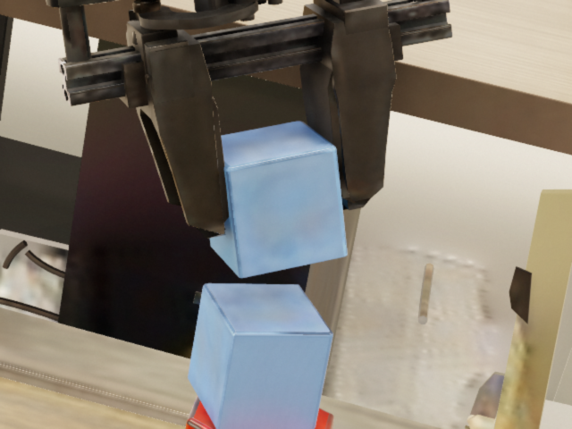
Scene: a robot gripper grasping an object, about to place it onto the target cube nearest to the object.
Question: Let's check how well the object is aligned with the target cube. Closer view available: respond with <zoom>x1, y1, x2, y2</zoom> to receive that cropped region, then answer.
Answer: <zoom>110, 90, 420, 400</zoom>
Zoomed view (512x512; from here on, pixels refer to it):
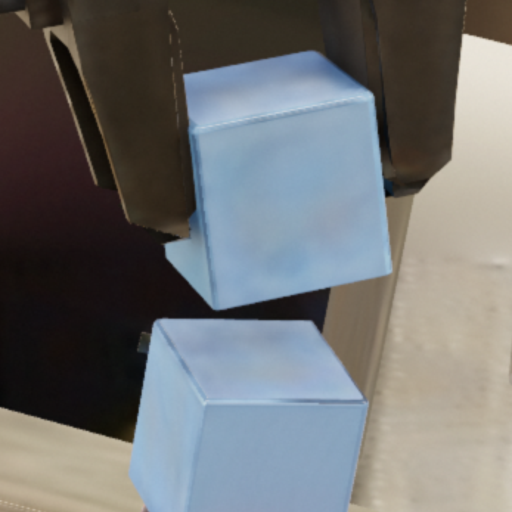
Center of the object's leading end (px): (277, 264)
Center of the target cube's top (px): (260, 358)
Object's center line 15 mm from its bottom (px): (267, 175)
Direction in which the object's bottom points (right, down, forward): [0.11, 0.94, 0.32]
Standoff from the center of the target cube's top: 16.3 mm
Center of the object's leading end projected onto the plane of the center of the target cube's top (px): (260, 357)
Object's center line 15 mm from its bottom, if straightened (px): (293, 178)

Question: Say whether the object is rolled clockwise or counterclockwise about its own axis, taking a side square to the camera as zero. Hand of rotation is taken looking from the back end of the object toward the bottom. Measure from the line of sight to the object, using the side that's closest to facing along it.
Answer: Counterclockwise

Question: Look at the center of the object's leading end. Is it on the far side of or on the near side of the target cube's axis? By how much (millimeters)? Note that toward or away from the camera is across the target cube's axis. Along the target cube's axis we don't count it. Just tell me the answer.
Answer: 0.4 mm to the far side
